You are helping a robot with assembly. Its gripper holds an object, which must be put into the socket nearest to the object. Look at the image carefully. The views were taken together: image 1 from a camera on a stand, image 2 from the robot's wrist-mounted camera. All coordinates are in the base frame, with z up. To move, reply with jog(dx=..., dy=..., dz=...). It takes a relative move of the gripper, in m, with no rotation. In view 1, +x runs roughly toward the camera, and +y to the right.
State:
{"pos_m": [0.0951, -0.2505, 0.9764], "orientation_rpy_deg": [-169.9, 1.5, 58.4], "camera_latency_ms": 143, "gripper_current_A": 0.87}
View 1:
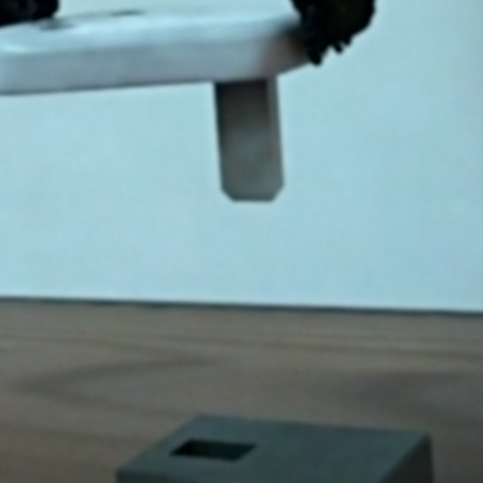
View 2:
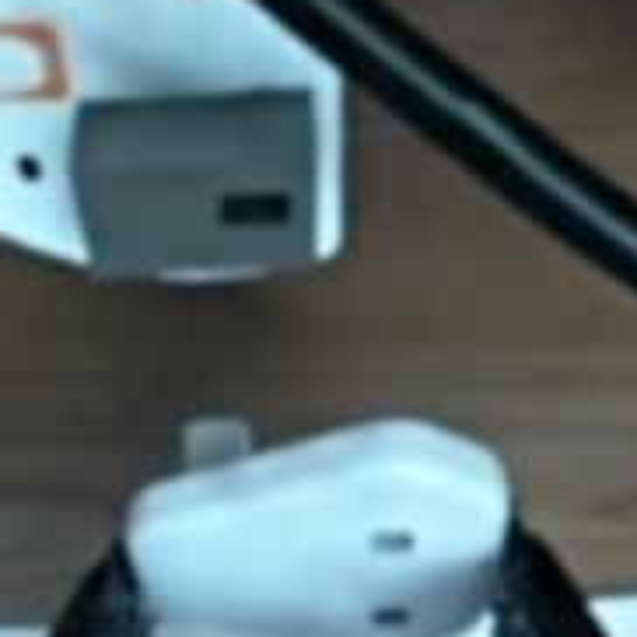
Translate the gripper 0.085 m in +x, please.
jog(dx=0.0850, dy=0.0000, dz=0.0000)
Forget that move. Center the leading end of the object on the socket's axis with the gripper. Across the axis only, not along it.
jog(dx=0.0027, dy=-0.0086, dz=0.0000)
